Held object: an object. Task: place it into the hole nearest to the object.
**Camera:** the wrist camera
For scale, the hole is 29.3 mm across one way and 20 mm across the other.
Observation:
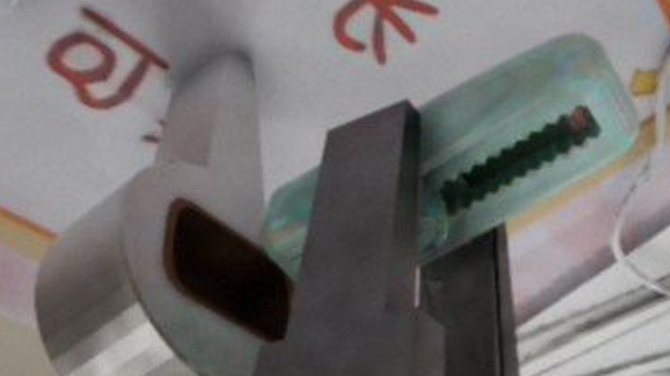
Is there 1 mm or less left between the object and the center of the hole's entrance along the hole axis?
no
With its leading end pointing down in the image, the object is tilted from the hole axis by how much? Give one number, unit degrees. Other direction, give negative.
-4
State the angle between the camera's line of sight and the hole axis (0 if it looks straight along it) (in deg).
57°
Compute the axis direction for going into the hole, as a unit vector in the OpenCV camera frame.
[-0.80, 0.52, 0.30]
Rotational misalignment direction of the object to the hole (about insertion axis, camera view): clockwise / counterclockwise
clockwise
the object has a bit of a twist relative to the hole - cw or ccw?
cw
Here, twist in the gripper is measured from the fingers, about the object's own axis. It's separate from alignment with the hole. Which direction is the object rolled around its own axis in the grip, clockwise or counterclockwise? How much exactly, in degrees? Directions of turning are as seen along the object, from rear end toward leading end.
clockwise, 12°
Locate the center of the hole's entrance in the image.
[235, 275]
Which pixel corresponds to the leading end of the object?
[287, 259]
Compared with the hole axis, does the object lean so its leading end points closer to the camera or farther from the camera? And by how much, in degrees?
farther, 1°
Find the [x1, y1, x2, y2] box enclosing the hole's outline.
[172, 207, 289, 341]
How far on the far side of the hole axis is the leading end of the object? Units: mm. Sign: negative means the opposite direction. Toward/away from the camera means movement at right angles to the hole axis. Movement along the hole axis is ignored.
6.1
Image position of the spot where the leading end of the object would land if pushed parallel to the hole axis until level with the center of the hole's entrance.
[258, 277]
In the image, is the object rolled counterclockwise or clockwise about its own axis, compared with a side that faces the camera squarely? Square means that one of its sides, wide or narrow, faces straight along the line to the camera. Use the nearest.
counterclockwise
